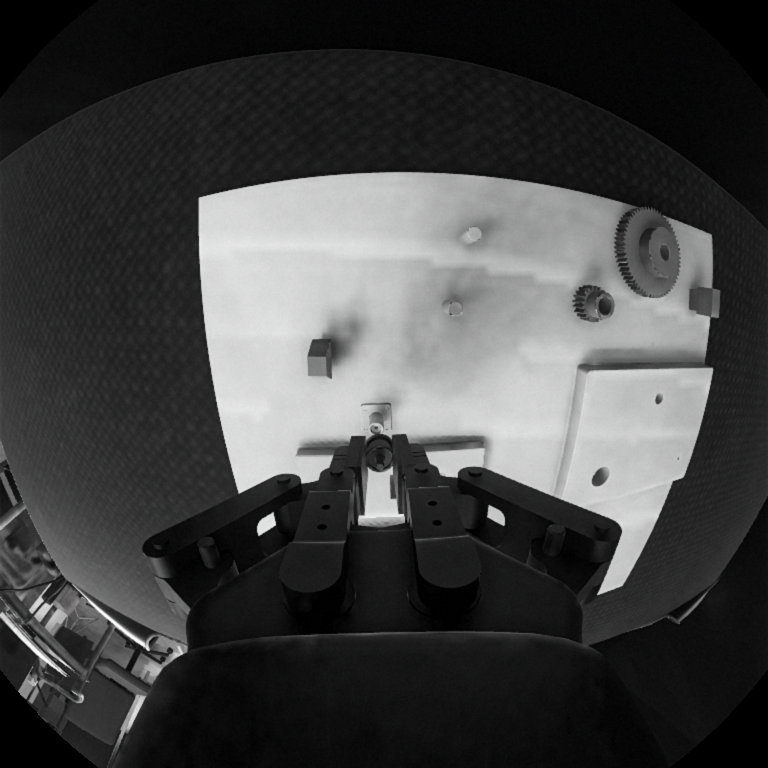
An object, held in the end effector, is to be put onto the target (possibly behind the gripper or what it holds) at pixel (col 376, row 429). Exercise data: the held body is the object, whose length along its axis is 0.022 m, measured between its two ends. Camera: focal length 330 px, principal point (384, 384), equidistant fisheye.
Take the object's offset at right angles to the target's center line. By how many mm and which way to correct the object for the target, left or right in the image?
2 mm left

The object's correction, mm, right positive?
-2 mm

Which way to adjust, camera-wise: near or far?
Near.

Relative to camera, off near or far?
Far

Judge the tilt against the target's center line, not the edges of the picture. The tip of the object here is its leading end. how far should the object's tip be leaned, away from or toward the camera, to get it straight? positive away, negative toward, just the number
-4°

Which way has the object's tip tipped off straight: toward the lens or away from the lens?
Away from the lens, by 4°.
